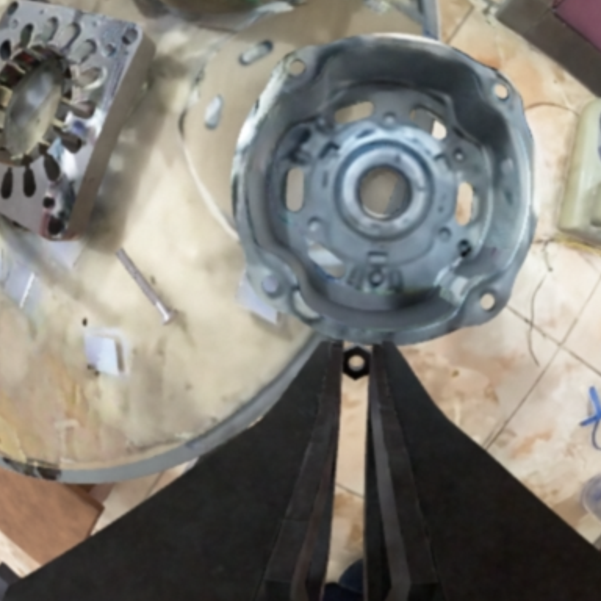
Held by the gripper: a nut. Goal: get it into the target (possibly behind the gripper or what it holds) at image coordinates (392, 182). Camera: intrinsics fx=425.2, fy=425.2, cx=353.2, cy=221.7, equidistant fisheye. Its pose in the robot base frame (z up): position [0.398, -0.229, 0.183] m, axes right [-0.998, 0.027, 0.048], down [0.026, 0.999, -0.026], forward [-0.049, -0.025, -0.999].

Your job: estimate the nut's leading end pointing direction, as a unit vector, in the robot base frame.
[-0.06, 0.00, -1.00]

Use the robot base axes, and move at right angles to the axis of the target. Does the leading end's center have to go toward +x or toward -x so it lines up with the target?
-x

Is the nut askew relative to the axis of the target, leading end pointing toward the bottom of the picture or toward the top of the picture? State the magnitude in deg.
Hard to tell from this view: somewhere between 8 degrees up and 23 degrees down. A closer look or another angle would help.

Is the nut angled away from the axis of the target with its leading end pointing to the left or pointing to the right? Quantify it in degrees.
Hard to tell from this view: probably between 20 degrees left and 12 degrees right. A closer look or another angle would help.

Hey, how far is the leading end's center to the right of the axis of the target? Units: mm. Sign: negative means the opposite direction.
-10.7

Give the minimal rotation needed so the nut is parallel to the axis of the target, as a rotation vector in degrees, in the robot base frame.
[0, -4, 0]

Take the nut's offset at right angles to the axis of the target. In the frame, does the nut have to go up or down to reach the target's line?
It has to go up in the frame.

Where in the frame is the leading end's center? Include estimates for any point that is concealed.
(356, 359)

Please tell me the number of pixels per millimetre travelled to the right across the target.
3.7

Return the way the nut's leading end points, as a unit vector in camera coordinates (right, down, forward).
[0.02, 0.03, 1.00]

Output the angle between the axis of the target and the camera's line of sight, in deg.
11 degrees

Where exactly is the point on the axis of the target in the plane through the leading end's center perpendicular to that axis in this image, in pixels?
(402, 174)

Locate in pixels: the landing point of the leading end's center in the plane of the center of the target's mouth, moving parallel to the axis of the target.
(353, 342)
